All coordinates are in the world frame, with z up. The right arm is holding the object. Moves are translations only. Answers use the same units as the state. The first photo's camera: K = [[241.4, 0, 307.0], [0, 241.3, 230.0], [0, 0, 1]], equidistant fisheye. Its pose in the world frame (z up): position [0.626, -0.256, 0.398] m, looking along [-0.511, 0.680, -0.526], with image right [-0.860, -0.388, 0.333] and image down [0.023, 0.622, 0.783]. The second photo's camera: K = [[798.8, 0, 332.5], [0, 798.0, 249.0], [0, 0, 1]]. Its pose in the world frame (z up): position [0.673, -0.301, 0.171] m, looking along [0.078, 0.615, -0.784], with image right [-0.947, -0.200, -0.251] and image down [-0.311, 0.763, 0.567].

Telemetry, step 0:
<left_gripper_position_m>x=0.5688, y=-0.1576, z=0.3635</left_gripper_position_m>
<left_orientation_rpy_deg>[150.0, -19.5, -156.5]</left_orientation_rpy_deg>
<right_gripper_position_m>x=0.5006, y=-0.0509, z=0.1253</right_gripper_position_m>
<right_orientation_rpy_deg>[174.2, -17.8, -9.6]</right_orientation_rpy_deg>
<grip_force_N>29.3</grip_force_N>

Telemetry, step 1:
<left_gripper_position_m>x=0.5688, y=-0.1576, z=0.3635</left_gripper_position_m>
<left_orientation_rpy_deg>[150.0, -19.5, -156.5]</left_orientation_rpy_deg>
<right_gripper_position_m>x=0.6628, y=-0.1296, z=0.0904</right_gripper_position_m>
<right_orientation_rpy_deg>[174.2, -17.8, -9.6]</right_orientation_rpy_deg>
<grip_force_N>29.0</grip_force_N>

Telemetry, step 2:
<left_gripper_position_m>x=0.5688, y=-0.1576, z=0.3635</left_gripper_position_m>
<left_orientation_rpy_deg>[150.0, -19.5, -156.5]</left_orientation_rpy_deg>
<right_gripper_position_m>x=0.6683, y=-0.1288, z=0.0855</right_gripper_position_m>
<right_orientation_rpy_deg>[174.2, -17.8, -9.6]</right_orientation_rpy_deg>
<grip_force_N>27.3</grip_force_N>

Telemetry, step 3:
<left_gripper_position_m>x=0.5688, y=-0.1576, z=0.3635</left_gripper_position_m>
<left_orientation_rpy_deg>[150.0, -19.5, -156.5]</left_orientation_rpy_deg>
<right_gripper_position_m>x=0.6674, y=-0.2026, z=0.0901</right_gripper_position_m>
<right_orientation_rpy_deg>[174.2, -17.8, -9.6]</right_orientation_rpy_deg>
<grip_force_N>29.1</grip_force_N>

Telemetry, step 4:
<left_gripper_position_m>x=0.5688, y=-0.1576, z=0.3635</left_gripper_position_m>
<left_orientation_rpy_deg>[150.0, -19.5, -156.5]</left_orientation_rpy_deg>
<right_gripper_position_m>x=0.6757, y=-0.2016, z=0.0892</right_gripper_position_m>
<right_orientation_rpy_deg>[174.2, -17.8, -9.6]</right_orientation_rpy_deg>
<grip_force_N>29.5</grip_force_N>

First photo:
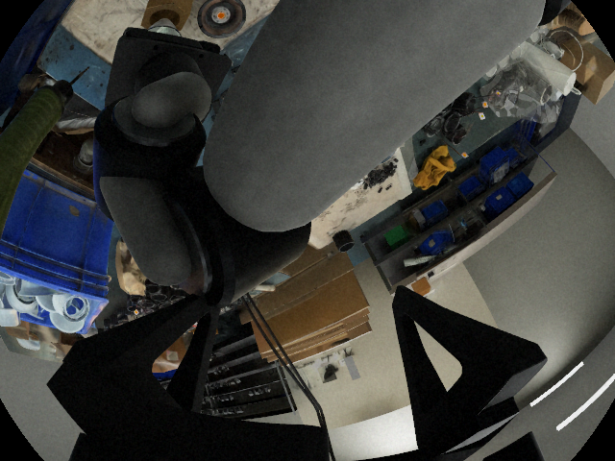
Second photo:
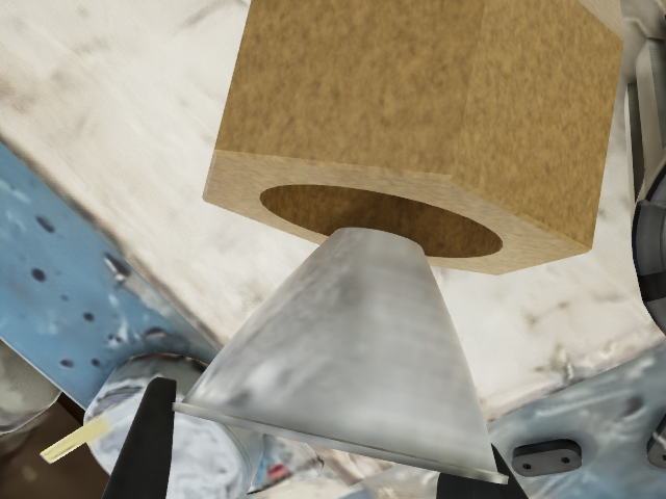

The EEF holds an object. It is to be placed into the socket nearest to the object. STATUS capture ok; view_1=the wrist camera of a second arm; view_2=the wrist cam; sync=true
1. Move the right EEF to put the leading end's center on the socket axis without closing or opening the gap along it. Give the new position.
x=0.6760, y=-0.2028, z=0.0903

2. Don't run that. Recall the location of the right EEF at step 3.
x=0.6674, y=-0.2026, z=0.0901
